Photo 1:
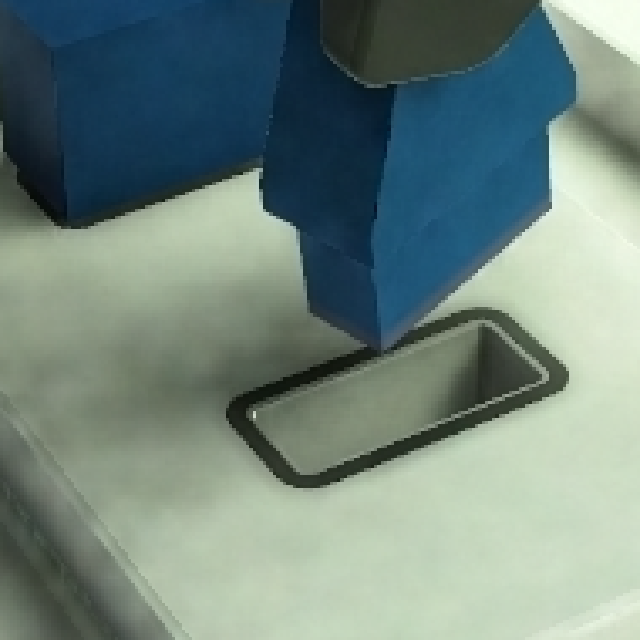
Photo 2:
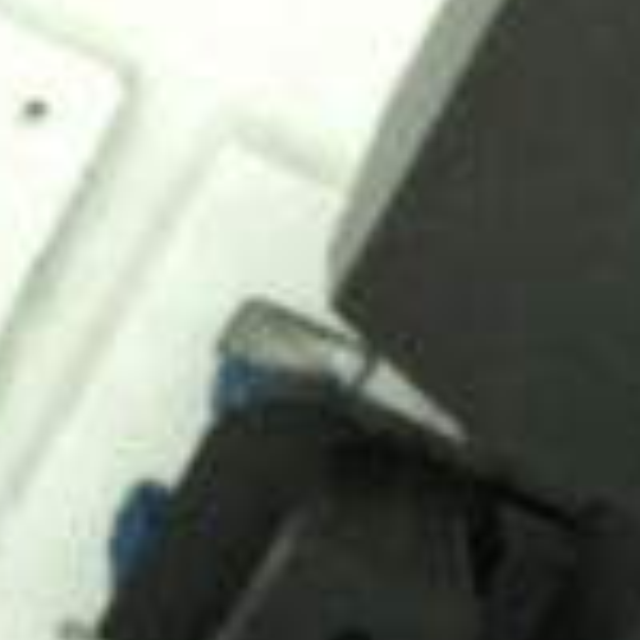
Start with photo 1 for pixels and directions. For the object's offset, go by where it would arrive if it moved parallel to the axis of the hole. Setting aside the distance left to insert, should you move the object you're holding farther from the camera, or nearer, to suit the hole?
Nearer

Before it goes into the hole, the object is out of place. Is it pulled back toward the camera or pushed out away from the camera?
Pushed out

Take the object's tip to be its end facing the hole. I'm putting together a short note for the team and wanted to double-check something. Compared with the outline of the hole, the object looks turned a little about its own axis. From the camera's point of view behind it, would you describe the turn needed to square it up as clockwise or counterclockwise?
Clockwise

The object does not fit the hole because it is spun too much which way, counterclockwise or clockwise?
counterclockwise

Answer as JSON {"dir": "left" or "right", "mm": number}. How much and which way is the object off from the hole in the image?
{"dir": "right", "mm": 2.3}

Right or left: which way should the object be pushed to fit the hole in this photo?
It should be pushed to the left.

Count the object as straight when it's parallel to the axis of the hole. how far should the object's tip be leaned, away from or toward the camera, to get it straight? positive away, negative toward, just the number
-6.7°

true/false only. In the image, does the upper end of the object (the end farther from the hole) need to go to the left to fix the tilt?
false

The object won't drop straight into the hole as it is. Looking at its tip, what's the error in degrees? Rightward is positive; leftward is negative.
+4.4°
